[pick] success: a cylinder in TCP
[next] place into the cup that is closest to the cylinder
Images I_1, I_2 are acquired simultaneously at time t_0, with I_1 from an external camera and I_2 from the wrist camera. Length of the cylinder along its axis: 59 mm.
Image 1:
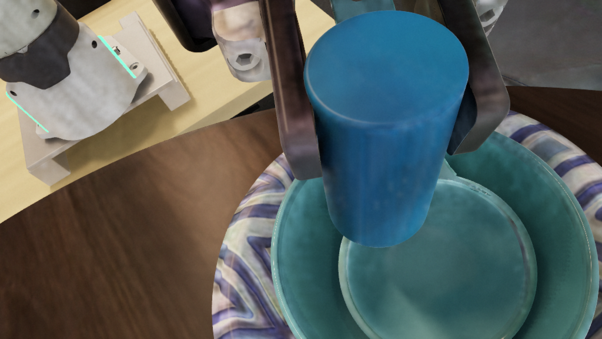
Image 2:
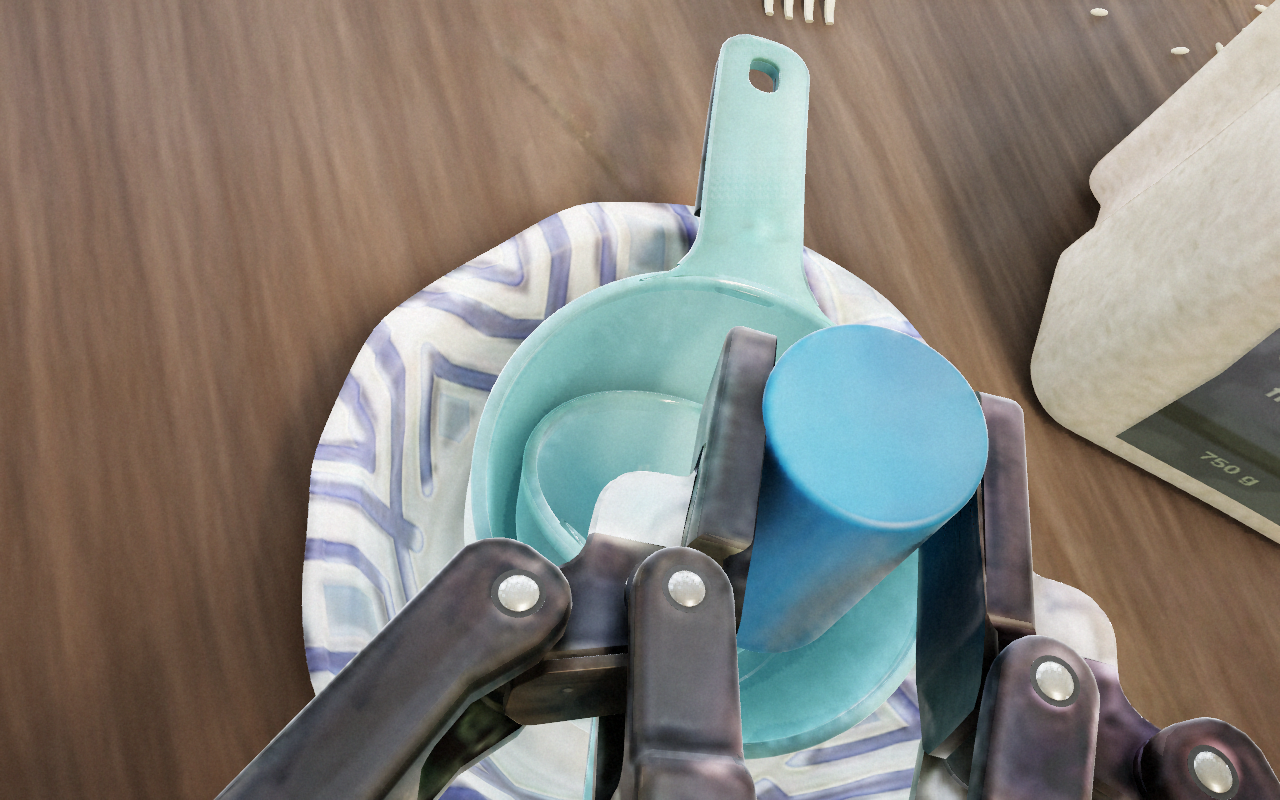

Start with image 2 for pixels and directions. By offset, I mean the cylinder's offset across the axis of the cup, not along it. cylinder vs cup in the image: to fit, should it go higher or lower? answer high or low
high
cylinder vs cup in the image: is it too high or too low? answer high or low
low
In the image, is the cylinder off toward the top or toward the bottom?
Bottom
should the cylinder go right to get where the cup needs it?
no
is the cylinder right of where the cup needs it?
yes
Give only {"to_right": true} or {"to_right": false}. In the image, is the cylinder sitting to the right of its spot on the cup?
{"to_right": true}
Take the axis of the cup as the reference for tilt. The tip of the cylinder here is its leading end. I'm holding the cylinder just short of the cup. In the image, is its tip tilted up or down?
Down
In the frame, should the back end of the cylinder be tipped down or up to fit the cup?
down
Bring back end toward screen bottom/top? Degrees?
Toward screen bottom, 5°
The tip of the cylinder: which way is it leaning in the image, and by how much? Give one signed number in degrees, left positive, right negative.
-5°
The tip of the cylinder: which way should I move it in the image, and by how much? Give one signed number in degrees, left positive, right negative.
5°
